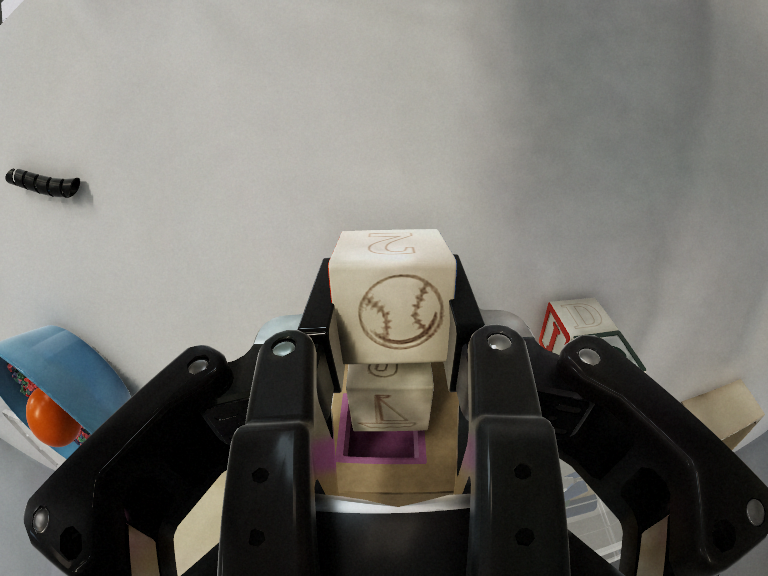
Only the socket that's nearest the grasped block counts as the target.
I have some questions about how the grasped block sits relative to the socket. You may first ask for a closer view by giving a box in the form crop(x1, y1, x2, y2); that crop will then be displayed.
crop(250, 160, 570, 480)
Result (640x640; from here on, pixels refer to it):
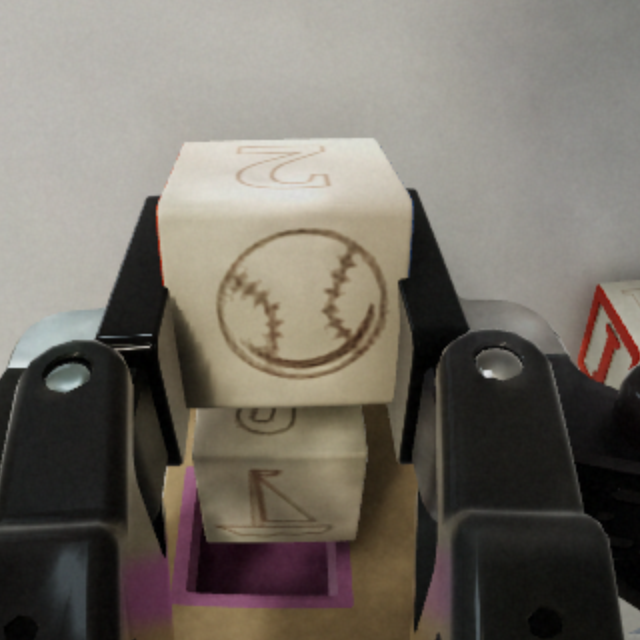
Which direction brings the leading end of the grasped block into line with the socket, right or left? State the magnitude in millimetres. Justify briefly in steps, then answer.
Leading end at (285, 352), socket at (263, 533)
Gap along the axis ≈ 56.7 mm
Pushed straight in, it lands at (277, 547)
Its miss has a component of 14.4 px right
Scale that way ≈ 4.66 px/mm
Offset = 14.4 / 4.66 = 3.1 mm
Answer: left, 3.1 mm
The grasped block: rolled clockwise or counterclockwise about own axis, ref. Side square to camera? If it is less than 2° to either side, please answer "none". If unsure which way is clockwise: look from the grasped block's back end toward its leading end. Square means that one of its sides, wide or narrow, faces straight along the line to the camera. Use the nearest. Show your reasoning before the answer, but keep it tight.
Across its leading end, its midline runs from (187, 354) to (382, 349)
Square to the camera, that would run from (187, 353) to (382, 350)
So it's rolled about 1° counterclockwise
Answer: none
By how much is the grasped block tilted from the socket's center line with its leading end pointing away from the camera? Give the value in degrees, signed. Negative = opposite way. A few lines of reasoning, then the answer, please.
If it were straight, the grasped block would be seen about 48° from end-on
It's seen about 57° from end-on
Its back end leans 57 - 48 = 9° away from the camera, so its leading end points towards the camera
Answer: -9
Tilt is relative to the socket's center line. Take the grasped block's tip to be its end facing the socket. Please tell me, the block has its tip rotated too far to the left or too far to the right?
Too far to the right.
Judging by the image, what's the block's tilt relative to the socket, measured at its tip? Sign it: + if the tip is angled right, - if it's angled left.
2°
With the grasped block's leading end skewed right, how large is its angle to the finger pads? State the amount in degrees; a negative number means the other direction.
-1
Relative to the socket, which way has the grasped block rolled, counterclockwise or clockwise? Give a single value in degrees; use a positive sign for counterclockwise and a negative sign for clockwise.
1
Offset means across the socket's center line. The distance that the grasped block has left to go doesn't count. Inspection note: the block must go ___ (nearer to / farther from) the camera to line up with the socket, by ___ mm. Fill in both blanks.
Farther from, 3.4 mm
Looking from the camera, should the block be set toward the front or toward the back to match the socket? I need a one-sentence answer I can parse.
It should be set toward the back.
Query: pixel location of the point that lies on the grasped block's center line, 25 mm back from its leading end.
(283, 198)
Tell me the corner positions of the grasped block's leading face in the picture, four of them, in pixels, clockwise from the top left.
(195, 307), (369, 303), (398, 408), (176, 414)
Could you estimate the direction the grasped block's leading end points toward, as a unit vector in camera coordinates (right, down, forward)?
[0.02, 0.91, 0.42]
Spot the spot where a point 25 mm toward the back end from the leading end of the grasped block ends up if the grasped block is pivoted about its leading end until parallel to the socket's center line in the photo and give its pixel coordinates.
(290, 211)
